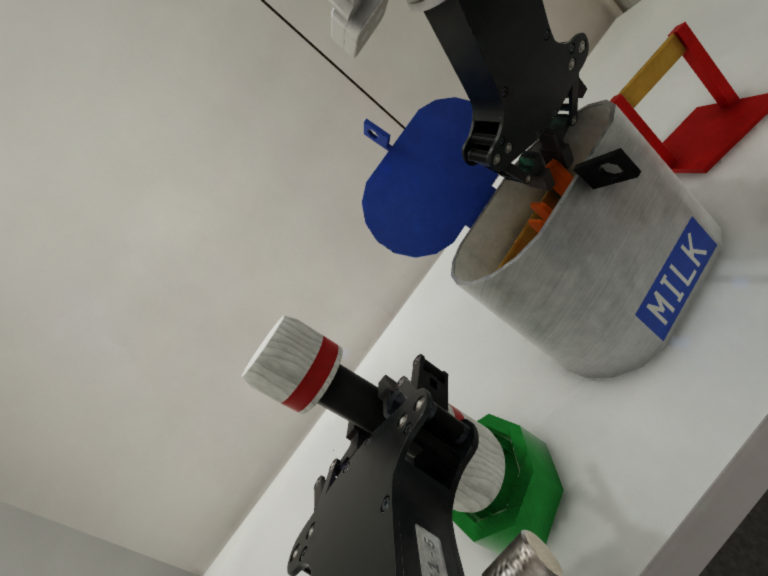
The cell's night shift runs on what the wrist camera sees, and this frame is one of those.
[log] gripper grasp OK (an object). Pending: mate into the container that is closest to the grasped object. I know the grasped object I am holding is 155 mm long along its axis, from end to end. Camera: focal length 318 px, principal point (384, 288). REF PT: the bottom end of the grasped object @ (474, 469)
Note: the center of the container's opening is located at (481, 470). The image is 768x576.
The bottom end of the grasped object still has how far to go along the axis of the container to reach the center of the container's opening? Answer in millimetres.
16.6 mm
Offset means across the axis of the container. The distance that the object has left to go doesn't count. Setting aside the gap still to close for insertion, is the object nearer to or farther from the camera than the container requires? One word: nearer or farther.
nearer
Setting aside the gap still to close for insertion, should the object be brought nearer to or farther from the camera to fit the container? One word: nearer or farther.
farther
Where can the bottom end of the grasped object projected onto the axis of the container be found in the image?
(464, 459)
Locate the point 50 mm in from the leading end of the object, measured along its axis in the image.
(416, 434)
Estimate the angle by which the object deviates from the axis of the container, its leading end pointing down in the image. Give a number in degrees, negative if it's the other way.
-0.4
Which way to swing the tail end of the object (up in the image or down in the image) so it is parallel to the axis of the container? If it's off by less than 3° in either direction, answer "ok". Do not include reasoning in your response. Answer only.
ok
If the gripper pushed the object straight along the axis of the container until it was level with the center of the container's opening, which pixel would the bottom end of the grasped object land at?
(492, 479)
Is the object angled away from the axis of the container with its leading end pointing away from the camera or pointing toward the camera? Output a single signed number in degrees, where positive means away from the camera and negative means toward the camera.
1.0
